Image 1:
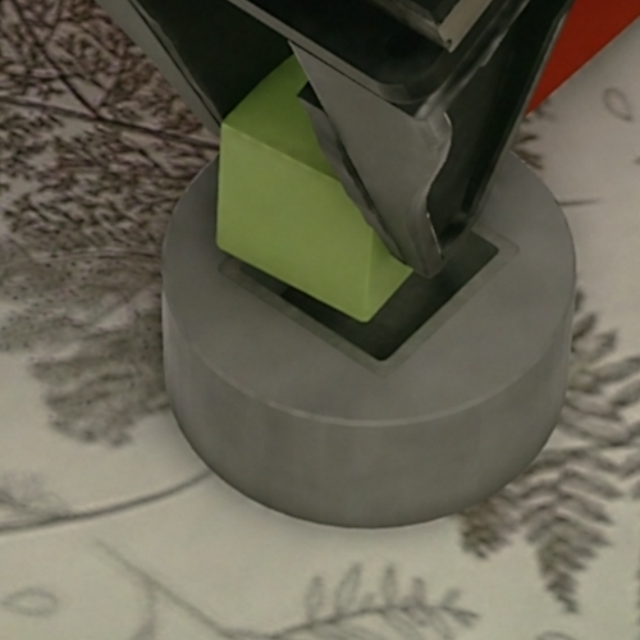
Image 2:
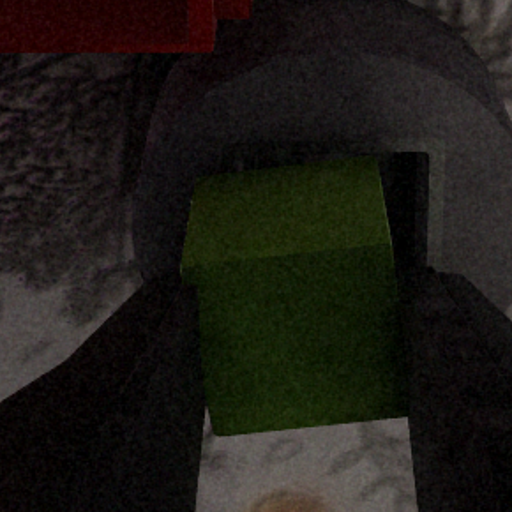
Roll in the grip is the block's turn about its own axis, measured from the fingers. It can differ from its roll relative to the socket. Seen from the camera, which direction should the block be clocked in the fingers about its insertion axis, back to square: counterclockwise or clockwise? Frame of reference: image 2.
clockwise

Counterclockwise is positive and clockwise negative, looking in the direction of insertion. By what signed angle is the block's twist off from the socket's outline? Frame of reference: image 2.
+6.4°

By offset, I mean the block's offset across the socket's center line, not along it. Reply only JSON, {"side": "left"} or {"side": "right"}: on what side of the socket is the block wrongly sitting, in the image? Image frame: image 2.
{"side": "left"}

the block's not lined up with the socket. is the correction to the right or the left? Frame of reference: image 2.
to the right

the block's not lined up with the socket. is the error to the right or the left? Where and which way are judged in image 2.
to the left

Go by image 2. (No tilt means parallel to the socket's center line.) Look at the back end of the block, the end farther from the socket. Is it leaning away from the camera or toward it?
Toward it

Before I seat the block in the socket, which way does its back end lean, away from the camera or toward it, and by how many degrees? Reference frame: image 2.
Toward the camera, by 3.7 degrees.

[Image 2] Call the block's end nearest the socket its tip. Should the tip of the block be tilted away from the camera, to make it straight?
No
